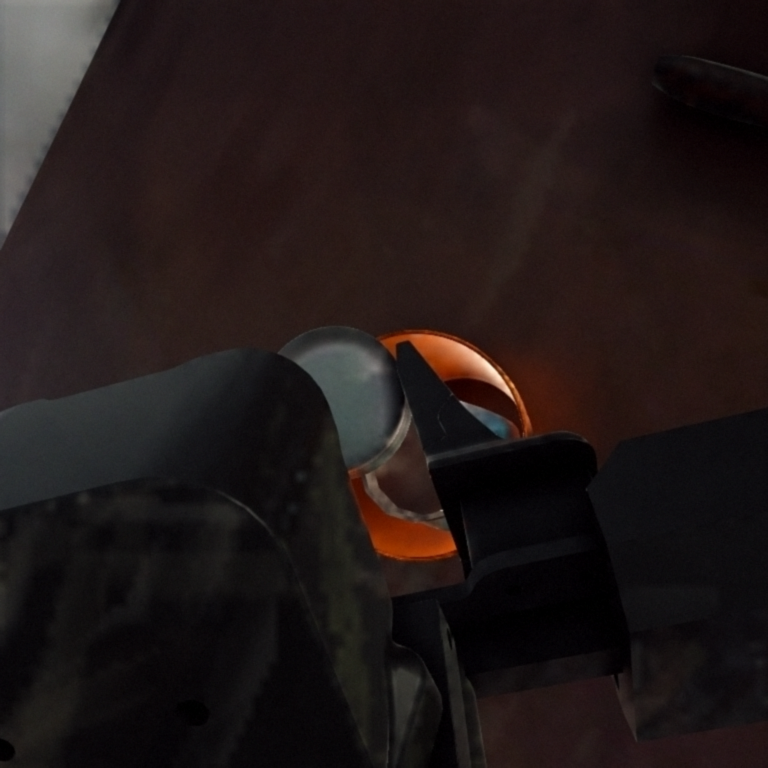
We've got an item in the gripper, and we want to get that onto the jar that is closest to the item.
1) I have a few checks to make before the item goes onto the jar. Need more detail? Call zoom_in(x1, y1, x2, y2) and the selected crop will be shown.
zoom_in(130, 200, 510, 580)
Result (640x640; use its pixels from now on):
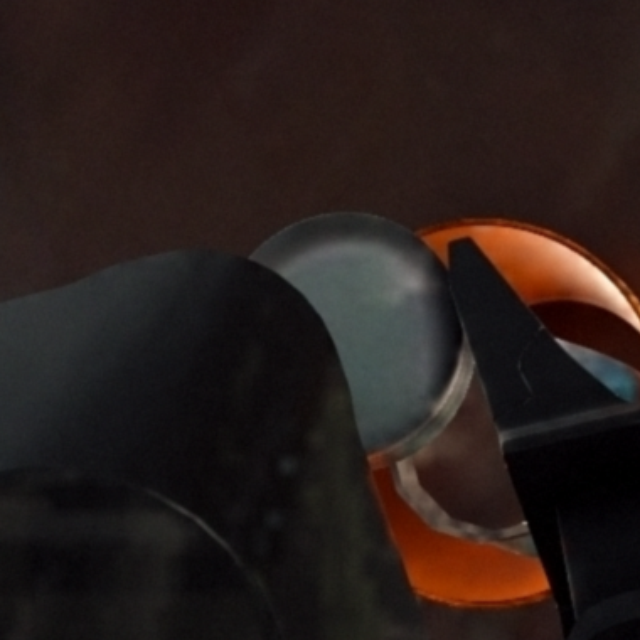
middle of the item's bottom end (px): x=354, y=349
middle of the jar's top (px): x=478, y=440
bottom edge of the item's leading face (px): x=342, y=472
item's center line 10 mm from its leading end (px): x=339, y=336
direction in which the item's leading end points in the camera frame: [0.19, 0.26, 0.95]
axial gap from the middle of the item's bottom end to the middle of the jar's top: 13.0 mm
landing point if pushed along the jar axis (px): x=382, y=353

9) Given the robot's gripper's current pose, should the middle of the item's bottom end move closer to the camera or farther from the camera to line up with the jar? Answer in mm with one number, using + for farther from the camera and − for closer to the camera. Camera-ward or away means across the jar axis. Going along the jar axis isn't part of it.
-19.1

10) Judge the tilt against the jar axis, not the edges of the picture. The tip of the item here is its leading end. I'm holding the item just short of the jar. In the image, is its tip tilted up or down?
Down

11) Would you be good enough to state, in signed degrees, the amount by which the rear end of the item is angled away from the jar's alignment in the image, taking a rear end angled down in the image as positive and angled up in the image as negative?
-10.2°

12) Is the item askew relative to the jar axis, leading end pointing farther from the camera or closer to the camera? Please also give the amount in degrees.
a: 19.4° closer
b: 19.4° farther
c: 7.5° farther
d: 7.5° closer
c

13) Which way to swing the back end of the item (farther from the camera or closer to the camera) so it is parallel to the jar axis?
farther
